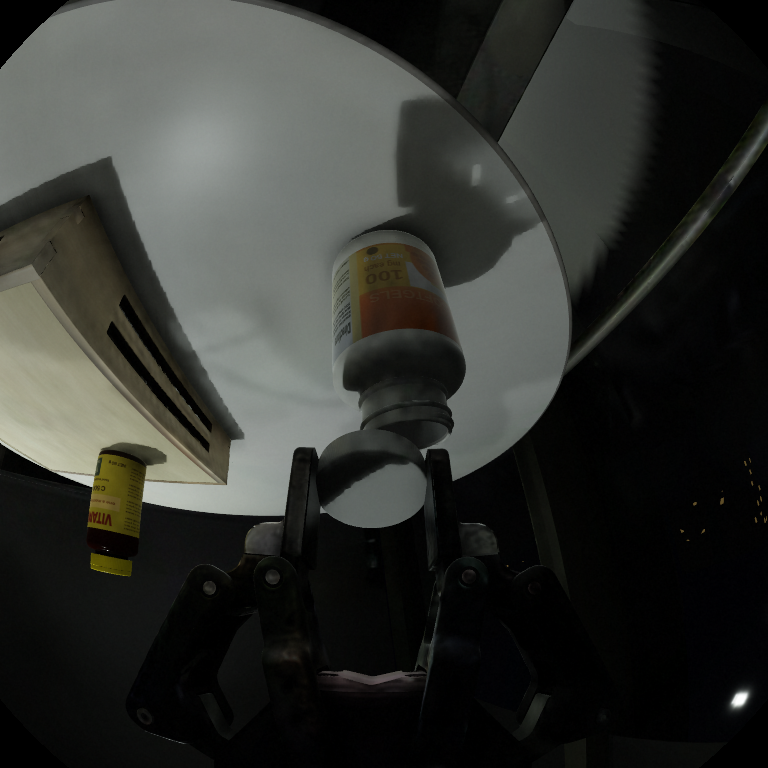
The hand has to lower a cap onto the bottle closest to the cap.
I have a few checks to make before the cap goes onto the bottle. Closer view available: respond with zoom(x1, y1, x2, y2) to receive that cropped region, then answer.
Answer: zoom(170, 270, 470, 570)
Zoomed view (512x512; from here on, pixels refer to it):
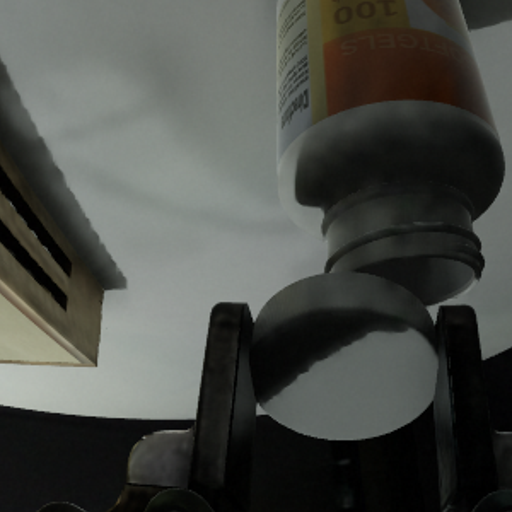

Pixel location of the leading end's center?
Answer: [344, 346]

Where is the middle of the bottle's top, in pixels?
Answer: [406, 287]

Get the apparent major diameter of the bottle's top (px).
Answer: 153 px

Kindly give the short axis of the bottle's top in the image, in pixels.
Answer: 56 px

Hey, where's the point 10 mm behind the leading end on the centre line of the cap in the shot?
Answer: [344, 378]

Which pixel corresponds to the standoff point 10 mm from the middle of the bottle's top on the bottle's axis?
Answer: [412, 329]

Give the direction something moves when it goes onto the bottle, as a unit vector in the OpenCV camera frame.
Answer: [-0.09, -0.85, 0.51]

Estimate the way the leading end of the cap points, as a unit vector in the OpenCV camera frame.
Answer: [-0.03, -0.47, 0.88]

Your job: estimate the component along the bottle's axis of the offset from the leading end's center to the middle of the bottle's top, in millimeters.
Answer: 12.6 mm

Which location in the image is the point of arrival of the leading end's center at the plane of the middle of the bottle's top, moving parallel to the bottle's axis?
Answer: [339, 292]

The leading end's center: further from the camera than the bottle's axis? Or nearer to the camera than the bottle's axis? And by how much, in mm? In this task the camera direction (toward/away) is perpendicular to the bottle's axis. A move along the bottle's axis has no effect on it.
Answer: Nearer, 1.4 mm

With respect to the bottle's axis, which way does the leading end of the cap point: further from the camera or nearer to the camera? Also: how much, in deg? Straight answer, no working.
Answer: Further, 31 degrees

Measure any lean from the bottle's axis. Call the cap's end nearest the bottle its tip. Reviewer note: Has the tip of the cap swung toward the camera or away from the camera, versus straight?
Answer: The tip has swung 31° away from the camera.
